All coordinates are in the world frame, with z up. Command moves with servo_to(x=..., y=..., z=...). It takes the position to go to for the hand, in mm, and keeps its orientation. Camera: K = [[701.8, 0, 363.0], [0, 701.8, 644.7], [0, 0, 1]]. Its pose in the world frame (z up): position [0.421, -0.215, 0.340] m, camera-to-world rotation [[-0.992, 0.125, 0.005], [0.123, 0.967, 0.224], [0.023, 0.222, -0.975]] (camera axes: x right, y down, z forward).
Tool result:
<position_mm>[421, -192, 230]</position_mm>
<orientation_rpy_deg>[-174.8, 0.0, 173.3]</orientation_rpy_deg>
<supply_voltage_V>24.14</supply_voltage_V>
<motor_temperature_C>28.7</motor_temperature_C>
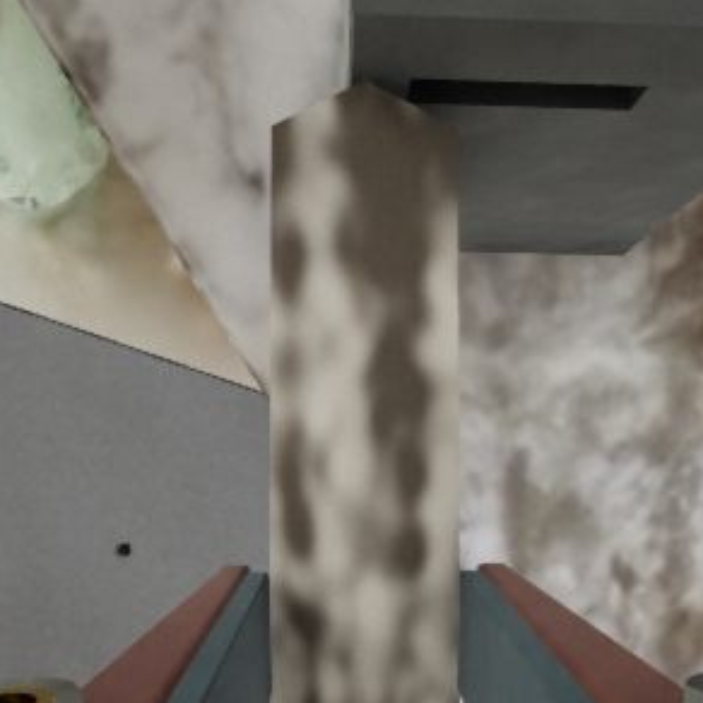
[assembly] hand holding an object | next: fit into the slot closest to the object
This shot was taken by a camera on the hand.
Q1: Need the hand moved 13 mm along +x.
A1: servo_to(x=434, y=-192, z=230)
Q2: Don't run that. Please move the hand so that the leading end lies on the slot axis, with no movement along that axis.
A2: servo_to(x=400, y=-189, z=228)
